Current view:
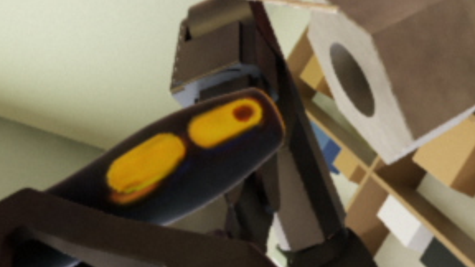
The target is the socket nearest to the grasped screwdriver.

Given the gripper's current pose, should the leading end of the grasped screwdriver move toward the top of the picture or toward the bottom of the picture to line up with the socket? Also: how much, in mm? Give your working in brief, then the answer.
Leading end at [270, 114], socket at [351, 79]
Gap along the axis ≈ 35.0 mm
Pushed straight in, it lands at [350, 73]
Its miss has a component of 5.9 px toward the top of the picture
Scale that way ≈ 2.55 px/mm
Offset = 5.9 / 2.55 = 2.3 mm
Answer: 2.3 mm down

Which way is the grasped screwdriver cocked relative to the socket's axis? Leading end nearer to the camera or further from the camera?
Further

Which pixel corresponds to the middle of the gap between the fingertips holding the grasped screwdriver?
[15, 231]

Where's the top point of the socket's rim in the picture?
[331, 42]

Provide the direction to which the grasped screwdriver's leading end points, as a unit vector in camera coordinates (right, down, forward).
[0.77, -0.34, 0.54]

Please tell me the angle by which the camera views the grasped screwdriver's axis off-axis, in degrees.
65

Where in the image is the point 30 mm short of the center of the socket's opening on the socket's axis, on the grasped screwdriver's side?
[284, 114]

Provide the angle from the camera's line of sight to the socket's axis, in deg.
72

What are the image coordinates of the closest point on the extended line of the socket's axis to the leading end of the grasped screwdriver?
[272, 120]

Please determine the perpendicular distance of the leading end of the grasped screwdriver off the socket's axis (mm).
3.6
